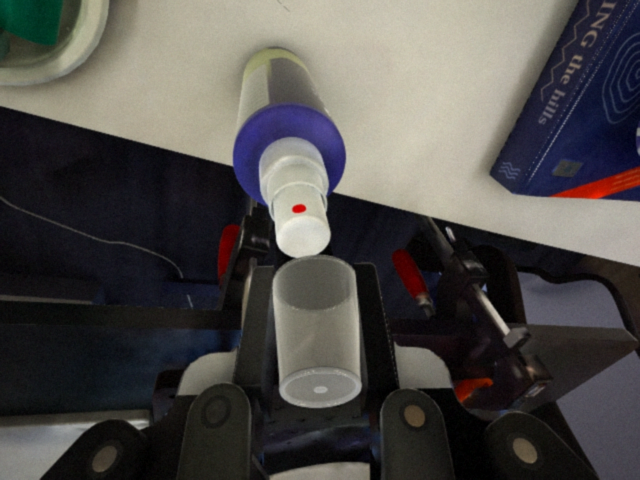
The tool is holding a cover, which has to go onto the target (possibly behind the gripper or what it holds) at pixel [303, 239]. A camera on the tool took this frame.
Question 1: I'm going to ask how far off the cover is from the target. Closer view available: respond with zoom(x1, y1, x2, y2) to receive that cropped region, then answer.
zoom(190, 180, 450, 440)
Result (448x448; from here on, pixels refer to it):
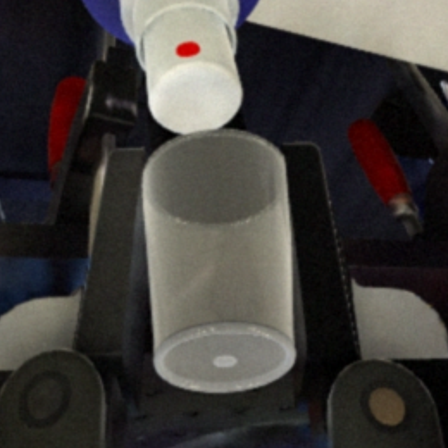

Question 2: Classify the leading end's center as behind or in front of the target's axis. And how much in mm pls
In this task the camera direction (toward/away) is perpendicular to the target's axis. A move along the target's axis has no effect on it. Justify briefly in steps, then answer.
Leading end at (216, 181), target at (196, 102)
Gap along the axis ≈ 13.6 mm
Pushed straight on, it lands at (206, 129)
Its miss has a component of 28.2 px away from the viewer
Scale that way ≈ 3.92 px/mm
Offset = 28.2 / 3.92 = 7.2 mm
Final answer: behind, 7.2 mm

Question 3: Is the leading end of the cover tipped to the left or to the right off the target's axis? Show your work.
Leading end at (216, 181)
30 mm back along its center line: (224, 352)
If it were straight, that would be at (247, 348)
The difference has a component of 22.8 px to the left
At about 7.49 px/mm, that's 22.8 / 7.49 = 3.0 mm
Its rear end leans asin(3.0 / 30) = 6° that way, so its leading end points to the right
Final answer: right
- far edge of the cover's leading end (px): (223, 225)
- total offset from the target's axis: 7.3 mm
